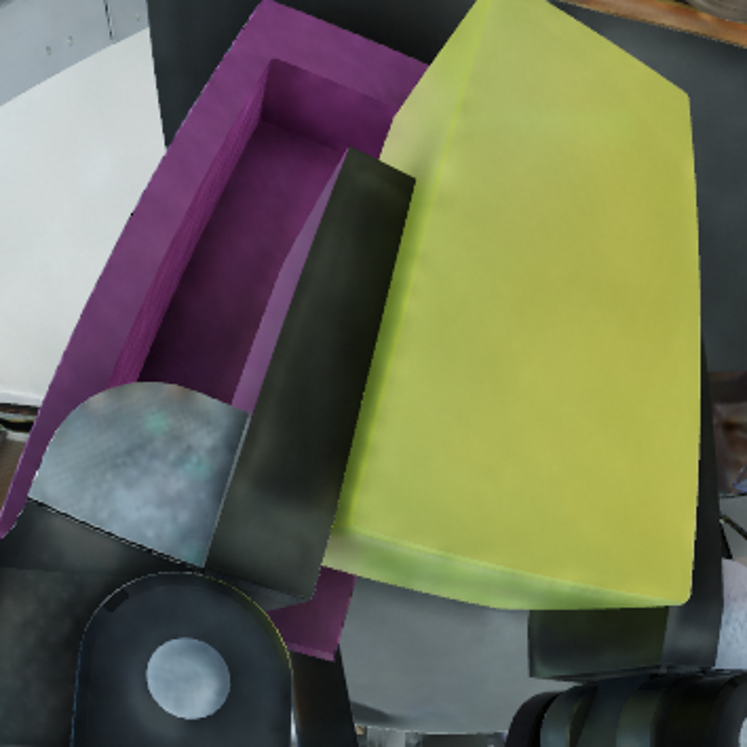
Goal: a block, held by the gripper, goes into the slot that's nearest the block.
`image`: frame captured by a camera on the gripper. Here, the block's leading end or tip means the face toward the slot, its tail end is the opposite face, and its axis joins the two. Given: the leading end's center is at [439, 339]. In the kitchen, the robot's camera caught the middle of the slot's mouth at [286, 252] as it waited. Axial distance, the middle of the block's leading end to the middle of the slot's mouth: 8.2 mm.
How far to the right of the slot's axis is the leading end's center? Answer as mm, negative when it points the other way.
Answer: 19.2
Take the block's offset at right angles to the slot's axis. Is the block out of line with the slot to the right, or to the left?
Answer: right
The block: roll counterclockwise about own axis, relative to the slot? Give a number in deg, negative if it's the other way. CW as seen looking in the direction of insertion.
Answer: 1
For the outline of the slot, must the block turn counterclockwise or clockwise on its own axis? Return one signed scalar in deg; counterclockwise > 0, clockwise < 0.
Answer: -1
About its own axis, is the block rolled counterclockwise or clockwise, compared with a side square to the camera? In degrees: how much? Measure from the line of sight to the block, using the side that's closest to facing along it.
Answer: 36 deg counterclockwise
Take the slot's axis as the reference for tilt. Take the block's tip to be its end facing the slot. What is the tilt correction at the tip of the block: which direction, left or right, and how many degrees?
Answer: Right, 7°
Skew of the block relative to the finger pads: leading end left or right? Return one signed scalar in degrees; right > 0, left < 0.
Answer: -1
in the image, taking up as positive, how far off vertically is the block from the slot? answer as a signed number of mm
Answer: -12.3 mm
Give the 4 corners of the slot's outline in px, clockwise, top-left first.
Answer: [272, 56], [443, 127], [322, 509], [92, 421]
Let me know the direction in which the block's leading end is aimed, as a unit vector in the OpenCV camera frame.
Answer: [-0.48, 0.42, 0.77]
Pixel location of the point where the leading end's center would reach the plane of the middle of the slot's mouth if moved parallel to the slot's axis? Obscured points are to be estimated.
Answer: [419, 356]
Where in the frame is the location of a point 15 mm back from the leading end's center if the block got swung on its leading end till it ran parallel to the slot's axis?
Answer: [487, 298]
